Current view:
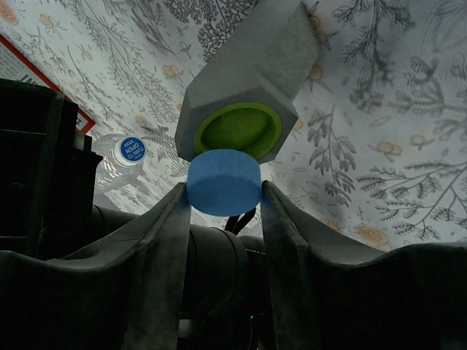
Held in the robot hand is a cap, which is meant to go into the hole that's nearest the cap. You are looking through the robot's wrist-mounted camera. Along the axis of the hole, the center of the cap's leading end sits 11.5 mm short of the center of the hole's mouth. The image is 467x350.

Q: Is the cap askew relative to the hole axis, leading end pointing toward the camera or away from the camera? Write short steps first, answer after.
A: Leading end at (224, 172)
10 mm back along its center line: (224, 190)
If it were straight, that would be at (229, 190)
The difference has a component of 0.8 px toward the camera
At about 1.28 px/mm, that's 0.8 / 1.28 = 0.6 mm
Its tail end leans asin(0.6 / 10) = 3° that way, so its leading end points away from the camera
Answer: Away
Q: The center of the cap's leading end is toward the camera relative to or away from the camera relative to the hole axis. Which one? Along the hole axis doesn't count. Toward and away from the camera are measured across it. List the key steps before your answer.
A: Leading end at (224, 172), hole at (238, 137)
Gap along the axis ≈ 11.5 mm
Pushed straight in, it lands at (219, 153)
Its miss has a component of 9.4 px away from the camera
Scale that way ≈ 1.42 px/mm
Offset = 9.4 / 1.42 = 6.6 mm
Answer: Away
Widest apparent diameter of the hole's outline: 78 px
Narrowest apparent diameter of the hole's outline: 52 px
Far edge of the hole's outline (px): (244, 160)
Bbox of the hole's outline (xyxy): [200, 107, 275, 163]
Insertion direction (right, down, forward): [-0.23, -0.78, 0.58]
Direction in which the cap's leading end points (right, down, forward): [0.00, -0.79, 0.62]
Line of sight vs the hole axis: 48°
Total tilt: 13°
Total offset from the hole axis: 12.7 mm
